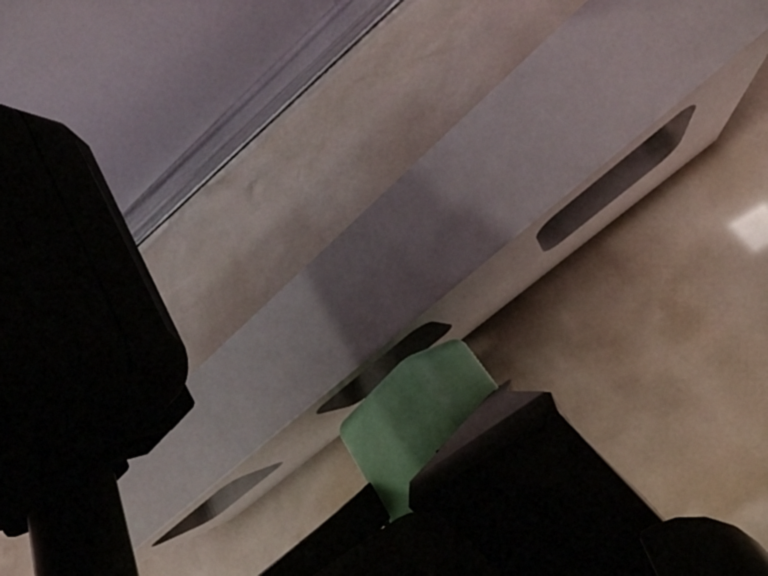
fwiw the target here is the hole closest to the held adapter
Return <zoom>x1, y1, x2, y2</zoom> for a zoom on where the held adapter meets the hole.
<zoom>240, 200, 530, 490</zoom>
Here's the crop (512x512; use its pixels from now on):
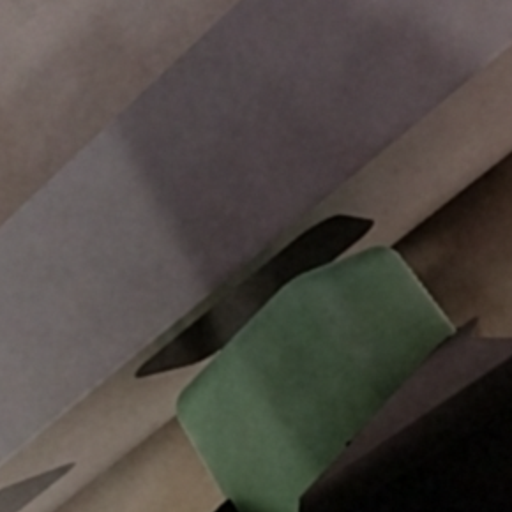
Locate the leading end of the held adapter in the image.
(274, 321)
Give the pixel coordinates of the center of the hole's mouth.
(258, 297)
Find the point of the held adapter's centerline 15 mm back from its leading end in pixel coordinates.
(328, 402)
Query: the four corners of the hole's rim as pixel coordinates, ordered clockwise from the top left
(119, 383), (328, 212), (383, 221), (207, 361)
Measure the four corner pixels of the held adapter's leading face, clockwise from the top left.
(288, 273), (393, 232), (264, 355), (160, 406)
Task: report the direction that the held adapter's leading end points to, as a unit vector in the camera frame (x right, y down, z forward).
[-0.54, -0.76, 0.36]
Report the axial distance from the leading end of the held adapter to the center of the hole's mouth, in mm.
5.9
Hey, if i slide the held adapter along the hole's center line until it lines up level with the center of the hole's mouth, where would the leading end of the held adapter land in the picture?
(255, 291)
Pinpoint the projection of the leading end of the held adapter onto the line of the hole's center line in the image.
(278, 326)
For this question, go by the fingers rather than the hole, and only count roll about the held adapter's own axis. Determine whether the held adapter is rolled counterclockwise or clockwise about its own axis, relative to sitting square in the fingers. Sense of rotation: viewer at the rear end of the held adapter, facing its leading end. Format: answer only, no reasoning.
Counterclockwise
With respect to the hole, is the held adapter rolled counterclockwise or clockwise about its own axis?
Counterclockwise
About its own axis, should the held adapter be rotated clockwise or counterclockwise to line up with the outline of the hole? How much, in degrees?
24° clockwise
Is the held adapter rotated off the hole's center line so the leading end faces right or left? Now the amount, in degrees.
0°
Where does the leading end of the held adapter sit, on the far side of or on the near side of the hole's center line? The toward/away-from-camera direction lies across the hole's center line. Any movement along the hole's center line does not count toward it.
Near side
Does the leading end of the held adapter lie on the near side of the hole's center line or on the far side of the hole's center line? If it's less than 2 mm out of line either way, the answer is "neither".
Near side
